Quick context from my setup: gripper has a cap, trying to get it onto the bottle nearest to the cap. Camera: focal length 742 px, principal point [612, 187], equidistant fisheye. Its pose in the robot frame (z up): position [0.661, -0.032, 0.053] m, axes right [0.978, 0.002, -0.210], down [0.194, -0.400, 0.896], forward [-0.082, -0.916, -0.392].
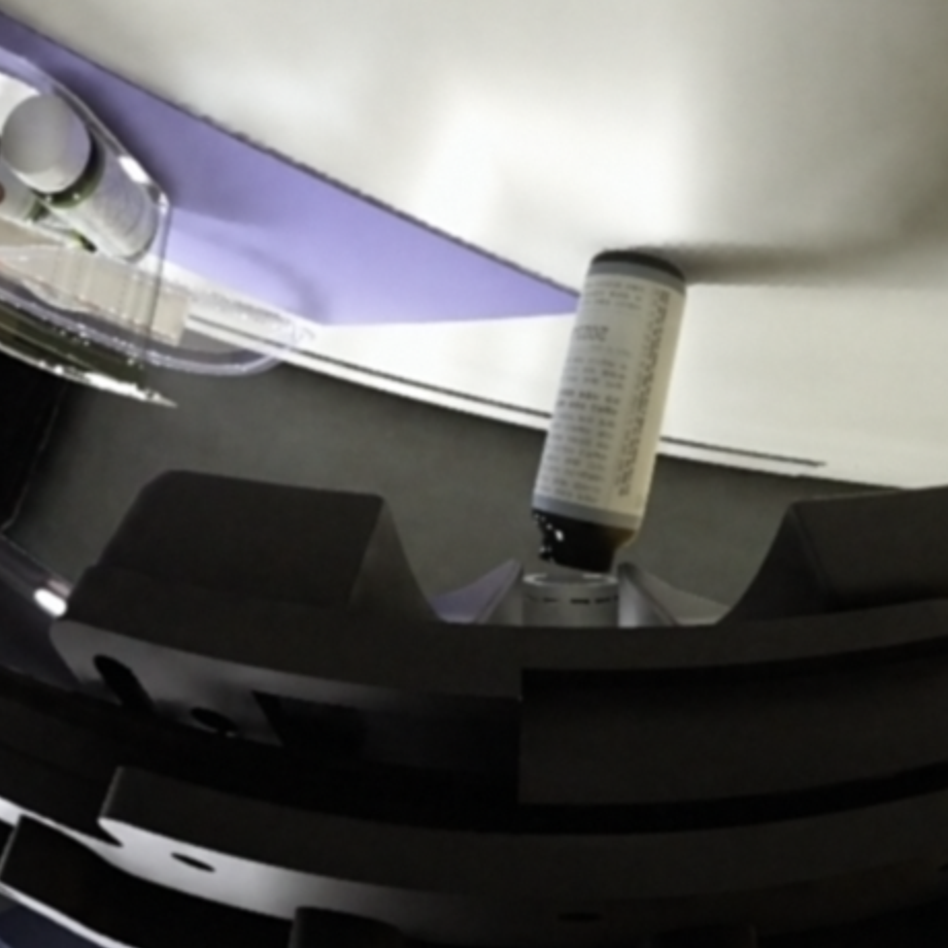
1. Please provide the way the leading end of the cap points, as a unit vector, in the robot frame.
[-0.20, 0.01, -0.98]
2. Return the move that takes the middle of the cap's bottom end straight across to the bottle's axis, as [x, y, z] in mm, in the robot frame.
[0.1, 0.4, 0.0]
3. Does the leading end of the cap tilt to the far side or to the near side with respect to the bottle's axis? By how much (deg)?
0 degrees
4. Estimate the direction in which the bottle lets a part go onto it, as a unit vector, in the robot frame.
[0.00, 0.00, -1.00]
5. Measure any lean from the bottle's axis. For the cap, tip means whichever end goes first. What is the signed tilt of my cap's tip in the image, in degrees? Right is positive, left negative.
-12°
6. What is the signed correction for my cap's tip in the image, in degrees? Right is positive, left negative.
12°
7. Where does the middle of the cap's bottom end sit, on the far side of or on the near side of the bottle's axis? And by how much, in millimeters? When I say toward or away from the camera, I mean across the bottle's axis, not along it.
Hard to tell from this view: somewhere between 11.0 mm to the near side and 8.0 mm to the far side. I'd look again from closer, or from another side.
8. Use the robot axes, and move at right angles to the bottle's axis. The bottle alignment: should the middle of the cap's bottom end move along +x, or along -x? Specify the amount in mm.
0.1 mm +x
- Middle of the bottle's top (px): [574, 564]
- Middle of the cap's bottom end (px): [570, 579]
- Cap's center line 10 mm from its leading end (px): [570, 623]
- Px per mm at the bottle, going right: 4.7
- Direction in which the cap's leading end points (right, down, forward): [0.01, -0.92, 0.39]
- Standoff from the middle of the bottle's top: 3.5 mm
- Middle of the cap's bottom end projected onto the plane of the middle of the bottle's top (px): [574, 564]
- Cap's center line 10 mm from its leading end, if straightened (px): [560, 622]
